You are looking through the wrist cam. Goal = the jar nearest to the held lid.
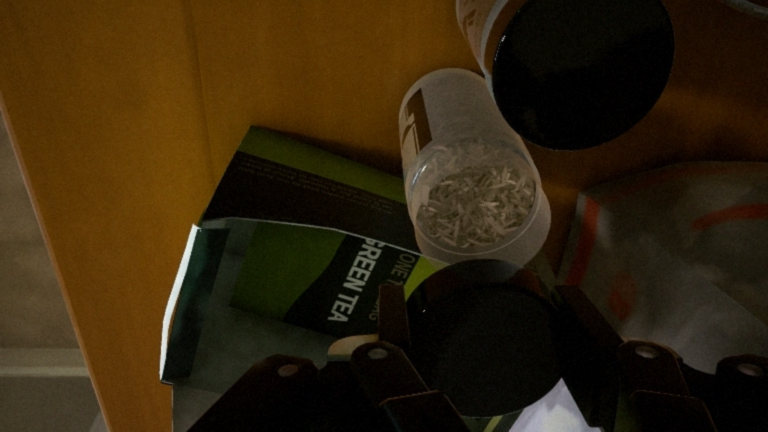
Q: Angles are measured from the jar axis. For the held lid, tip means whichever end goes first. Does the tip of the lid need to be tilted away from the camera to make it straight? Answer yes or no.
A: no

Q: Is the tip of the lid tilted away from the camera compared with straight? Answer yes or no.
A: yes

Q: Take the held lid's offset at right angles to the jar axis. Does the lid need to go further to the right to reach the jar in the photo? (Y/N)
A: Y

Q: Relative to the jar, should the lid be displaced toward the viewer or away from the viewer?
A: Toward the viewer

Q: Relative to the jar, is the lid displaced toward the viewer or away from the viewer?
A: Away from the viewer

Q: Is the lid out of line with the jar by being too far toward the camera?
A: No
